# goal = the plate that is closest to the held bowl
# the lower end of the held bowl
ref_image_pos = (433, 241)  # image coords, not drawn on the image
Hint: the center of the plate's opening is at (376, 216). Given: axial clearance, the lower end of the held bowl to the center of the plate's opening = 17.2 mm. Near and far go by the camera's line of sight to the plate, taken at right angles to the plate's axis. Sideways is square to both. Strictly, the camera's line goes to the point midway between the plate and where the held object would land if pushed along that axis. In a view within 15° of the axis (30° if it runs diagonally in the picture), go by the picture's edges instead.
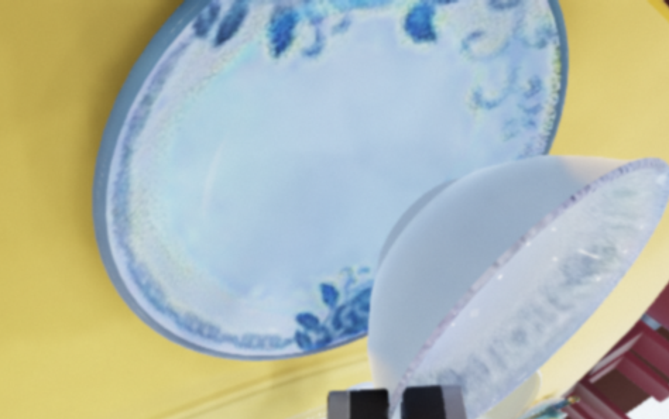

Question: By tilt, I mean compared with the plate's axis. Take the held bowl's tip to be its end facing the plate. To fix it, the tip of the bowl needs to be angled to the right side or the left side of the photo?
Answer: It needs to be angled to the right side.
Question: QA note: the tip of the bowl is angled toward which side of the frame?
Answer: Left
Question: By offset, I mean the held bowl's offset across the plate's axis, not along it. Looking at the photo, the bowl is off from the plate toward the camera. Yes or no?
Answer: No
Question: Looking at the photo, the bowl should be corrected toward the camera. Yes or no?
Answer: Yes
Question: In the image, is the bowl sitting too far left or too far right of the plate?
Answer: Right
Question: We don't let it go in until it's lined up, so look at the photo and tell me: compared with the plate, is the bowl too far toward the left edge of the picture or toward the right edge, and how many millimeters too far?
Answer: Toward the right edge, 10.5 mm
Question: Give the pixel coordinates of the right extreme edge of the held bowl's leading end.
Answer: (485, 190)
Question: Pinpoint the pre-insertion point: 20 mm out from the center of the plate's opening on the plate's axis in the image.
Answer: (405, 255)
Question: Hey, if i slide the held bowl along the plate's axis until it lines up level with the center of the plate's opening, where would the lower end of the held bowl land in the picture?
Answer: (408, 210)
